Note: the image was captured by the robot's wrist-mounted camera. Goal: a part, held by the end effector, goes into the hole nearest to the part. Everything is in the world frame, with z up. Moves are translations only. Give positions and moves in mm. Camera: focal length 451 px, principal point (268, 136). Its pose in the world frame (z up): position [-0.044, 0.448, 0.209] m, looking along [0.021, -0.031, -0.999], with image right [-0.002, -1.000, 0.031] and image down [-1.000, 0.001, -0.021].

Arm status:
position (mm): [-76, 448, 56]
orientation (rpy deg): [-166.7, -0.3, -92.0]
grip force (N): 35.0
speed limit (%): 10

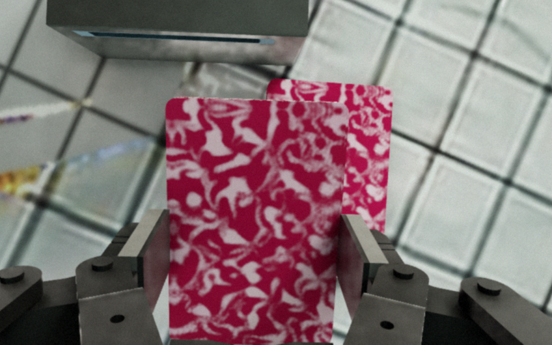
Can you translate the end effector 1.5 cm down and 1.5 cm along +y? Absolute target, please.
[-76, 463, 41]
